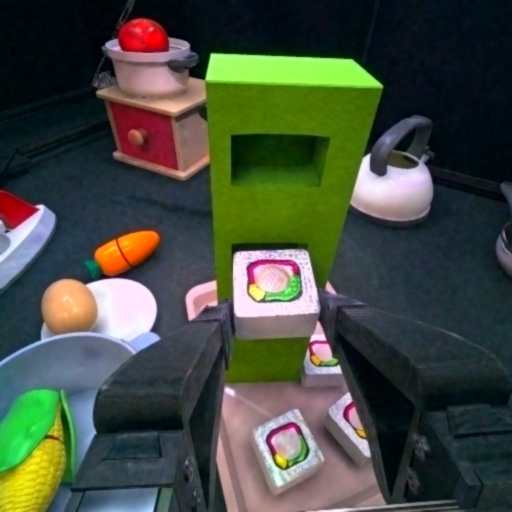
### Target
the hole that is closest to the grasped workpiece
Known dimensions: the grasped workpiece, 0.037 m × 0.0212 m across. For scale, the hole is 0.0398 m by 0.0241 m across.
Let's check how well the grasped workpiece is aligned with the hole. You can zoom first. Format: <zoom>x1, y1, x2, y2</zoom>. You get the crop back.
<zoom>170, 210, 350, 390</zoom>
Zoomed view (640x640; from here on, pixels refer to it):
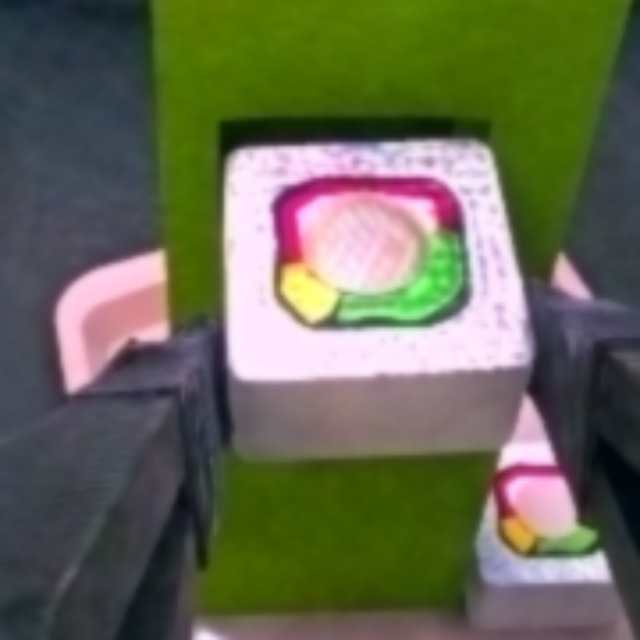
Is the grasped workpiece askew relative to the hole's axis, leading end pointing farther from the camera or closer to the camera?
Closer
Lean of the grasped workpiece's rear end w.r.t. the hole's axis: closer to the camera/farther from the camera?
Farther
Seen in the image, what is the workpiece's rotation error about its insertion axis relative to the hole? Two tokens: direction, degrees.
anticlockwise 2.4
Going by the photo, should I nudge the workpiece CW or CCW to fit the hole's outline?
Nudge it 2.4° CW.
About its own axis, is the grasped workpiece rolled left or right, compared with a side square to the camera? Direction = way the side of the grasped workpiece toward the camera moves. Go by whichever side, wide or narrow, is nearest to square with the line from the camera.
Right
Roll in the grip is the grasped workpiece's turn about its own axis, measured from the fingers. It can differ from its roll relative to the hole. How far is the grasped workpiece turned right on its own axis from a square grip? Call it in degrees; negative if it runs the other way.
2.5
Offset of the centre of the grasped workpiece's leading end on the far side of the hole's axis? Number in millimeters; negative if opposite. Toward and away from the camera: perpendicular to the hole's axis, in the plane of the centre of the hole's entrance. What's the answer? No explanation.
-3.3
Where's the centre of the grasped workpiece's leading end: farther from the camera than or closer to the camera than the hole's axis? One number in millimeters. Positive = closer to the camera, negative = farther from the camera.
3.3
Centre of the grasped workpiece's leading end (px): (354, 189)
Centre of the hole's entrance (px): (351, 176)
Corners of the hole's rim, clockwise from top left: (218, 116), (493, 115), (469, 230), (219, 232)
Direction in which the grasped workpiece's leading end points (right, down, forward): [-0.06, -0.74, 0.67]
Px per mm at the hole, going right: 6.6
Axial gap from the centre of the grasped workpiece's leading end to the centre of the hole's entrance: 6.1 mm
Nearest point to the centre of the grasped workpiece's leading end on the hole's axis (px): (354, 205)
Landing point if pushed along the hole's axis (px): (350, 160)
